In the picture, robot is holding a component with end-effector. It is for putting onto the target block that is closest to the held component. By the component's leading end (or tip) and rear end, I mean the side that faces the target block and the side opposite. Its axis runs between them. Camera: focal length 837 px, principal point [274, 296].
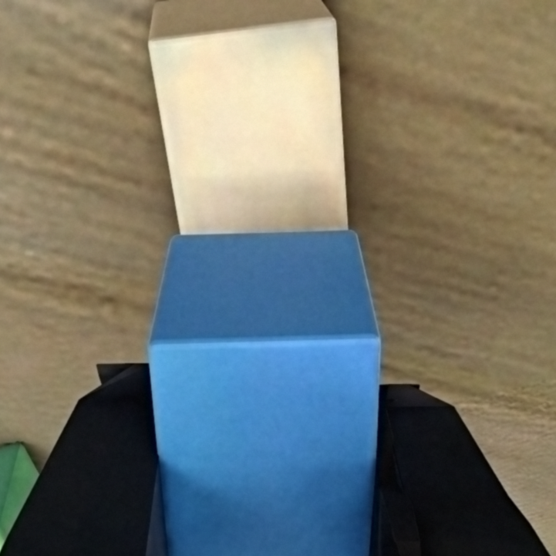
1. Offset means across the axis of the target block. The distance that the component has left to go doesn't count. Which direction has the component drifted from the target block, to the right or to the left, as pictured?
It has drifted to the left.

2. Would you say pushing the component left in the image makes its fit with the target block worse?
Yes

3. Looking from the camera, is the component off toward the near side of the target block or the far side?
Far side

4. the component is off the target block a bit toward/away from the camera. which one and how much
away, 21 mm

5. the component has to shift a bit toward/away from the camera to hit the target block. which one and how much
toward, 21 mm

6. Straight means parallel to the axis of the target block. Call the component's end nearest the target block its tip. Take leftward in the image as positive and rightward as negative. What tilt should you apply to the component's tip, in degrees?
5°

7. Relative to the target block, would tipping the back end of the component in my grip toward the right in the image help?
Yes

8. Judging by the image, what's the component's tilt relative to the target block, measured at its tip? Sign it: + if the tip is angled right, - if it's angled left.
5°

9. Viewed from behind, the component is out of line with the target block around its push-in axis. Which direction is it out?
Clockwise

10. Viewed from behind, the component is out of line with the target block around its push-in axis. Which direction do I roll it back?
Counterclockwise
